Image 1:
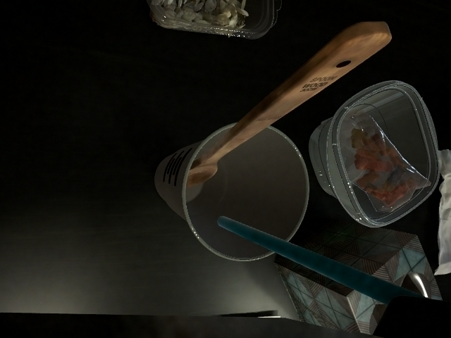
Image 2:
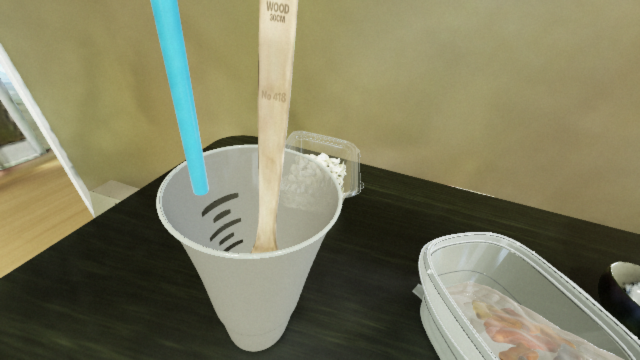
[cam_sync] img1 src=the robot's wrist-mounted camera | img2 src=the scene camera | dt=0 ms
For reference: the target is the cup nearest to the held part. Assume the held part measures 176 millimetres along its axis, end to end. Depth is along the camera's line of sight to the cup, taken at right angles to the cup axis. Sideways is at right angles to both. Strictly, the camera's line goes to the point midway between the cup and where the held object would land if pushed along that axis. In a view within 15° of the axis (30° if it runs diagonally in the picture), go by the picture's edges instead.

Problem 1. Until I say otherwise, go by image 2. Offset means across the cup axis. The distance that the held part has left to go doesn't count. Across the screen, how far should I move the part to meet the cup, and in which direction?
29.1 mm to the right
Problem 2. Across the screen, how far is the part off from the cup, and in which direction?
29.1 mm to the left
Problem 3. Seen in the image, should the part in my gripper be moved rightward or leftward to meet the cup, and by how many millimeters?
Rightward, 29.1 mm
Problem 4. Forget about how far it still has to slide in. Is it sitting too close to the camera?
Yes
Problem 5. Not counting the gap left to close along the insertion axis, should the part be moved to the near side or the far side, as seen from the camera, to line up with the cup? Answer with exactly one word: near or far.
far
